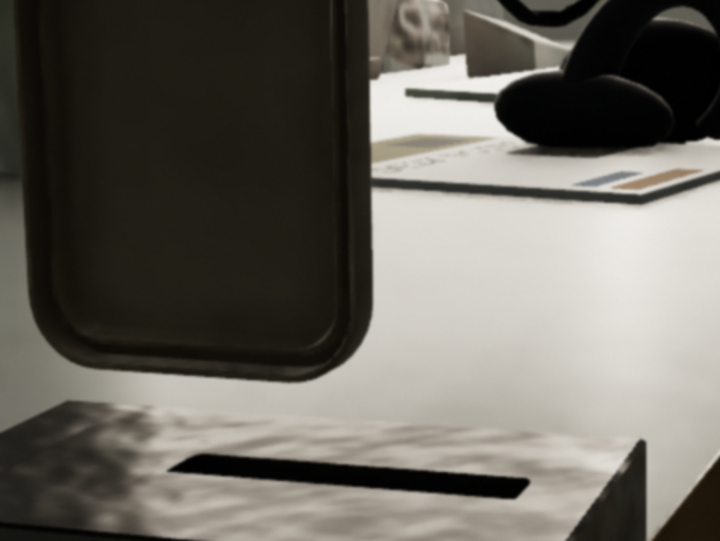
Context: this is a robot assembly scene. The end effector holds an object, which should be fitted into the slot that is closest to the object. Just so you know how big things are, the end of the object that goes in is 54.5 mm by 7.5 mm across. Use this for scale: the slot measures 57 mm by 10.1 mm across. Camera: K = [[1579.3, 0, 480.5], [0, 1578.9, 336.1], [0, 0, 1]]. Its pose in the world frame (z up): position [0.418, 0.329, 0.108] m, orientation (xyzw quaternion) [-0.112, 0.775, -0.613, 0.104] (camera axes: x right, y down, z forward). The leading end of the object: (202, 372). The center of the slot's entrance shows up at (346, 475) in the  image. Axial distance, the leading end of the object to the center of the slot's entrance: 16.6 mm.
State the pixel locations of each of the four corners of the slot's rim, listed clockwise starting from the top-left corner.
(164, 471), (195, 452), (534, 478), (515, 499)
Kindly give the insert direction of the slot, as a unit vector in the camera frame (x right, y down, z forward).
[0.02, 0.97, 0.23]
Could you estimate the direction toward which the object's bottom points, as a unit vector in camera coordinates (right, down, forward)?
[0.00, 0.98, 0.17]
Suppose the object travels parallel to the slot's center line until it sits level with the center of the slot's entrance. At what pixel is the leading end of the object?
(209, 477)
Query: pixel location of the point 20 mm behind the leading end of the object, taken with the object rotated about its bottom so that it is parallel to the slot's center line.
(193, 242)
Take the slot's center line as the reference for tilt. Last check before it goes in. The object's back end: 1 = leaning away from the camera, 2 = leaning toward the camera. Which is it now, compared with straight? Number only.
1
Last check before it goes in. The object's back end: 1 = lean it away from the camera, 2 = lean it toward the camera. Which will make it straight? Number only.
2
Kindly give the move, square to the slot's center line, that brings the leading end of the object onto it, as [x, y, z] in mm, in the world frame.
[-20.4, -6.0, 0.0]
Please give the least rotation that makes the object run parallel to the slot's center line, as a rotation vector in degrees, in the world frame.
[-3, 0, 0]
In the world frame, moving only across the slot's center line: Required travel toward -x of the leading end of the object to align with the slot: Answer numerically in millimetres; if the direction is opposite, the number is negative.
20.4
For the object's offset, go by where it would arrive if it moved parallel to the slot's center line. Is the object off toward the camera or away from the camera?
away from the camera
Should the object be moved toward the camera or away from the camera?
toward the camera
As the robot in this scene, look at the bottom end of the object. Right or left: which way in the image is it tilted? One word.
left
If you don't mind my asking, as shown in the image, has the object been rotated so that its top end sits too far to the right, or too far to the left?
Its top end sits 2° too far to the right.
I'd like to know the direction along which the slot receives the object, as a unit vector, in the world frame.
[0.00, 0.00, -1.00]
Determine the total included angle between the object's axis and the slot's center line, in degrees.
3°
